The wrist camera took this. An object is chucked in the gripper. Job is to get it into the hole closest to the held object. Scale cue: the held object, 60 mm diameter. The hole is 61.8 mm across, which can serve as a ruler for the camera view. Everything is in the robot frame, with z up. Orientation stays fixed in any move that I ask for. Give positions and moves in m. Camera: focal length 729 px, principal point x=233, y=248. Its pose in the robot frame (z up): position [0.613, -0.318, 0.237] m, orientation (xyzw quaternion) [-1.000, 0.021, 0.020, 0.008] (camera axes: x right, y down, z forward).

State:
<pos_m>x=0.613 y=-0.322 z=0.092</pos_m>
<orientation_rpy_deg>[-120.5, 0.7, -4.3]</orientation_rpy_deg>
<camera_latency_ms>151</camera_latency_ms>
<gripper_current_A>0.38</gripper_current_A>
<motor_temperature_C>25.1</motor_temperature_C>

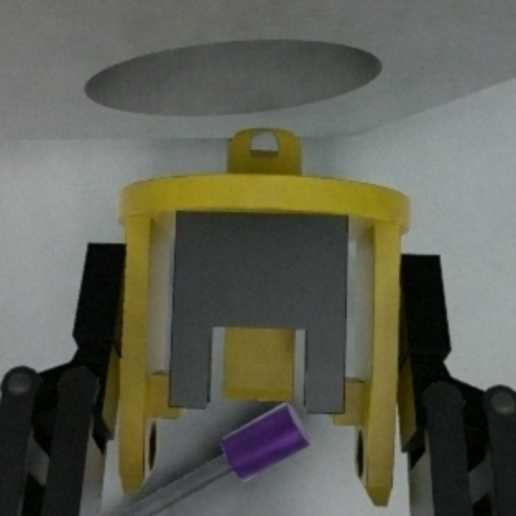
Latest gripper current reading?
0.38 A
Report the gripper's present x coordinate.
0.613
